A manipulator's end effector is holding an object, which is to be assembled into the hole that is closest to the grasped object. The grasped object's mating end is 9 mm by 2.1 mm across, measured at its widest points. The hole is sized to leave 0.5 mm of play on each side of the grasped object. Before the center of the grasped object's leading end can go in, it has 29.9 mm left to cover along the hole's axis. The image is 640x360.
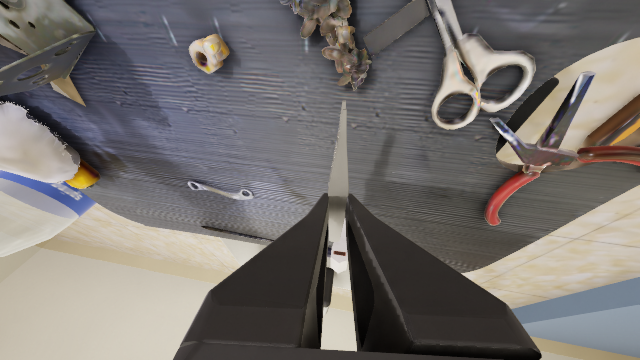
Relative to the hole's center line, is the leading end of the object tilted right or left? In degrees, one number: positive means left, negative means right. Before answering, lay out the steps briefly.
Leading end at [334, 240]
50 mm back along its center line: [336, 208]
If it were straight, that would be at [335, 202]
The difference has a component of 1.2 px right
At about 1.7 px/mm, that's 1.2 / 1.7 = 0.7 mm
Its rear end leans asin(0.7 / 50) = 1° that way, so its leading end points left
Answer: +1

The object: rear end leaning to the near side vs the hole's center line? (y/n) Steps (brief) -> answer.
Leading end at [334, 240]
50 mm back along its center line: [336, 208]
If it were straight, that would be at [335, 202]
The difference has a component of 6.2 px to the near side
At about 1.38 px/mm, that's 6.2 / 1.38 = 4.5 mm
Its rear end leans asin(4.5 / 50) = 5° that way, so its leading end points to the far side
Answer: yes

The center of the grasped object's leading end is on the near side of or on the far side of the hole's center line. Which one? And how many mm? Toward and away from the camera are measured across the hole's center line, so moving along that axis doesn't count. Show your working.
Leading end at [334, 240], hole at [339, 253]
Gap along the axis ≈ 29.9 mm
Pushed straight in, it lands at [333, 255]
Its miss has a component of 3.2 px to the near side
Scale that way ≈ 1.1 px/mm
Offset = 3.2 / 1.1 = 2.9 mm
Answer: near side, 2.9 mm

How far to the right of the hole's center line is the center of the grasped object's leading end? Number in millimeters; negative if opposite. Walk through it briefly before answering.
Leading end at [334, 240], hole at [339, 253]
Gap along the axis ≈ 29.9 mm
Pushed straight in, it lands at [333, 255]
Its miss has a component of 5.6 px left
Scale that way ≈ 1.12 px/mm
Offset = 5.6 / 1.12 = 5.0 mm
Answer: -5.0

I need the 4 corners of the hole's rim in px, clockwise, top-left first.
[334, 250], [345, 252], [345, 255], [334, 254]

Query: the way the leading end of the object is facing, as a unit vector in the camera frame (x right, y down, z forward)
[0.03, 0.62, 0.78]

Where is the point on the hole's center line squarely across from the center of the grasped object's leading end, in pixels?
[341, 237]

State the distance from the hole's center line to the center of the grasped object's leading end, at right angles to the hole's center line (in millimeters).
5.9 mm
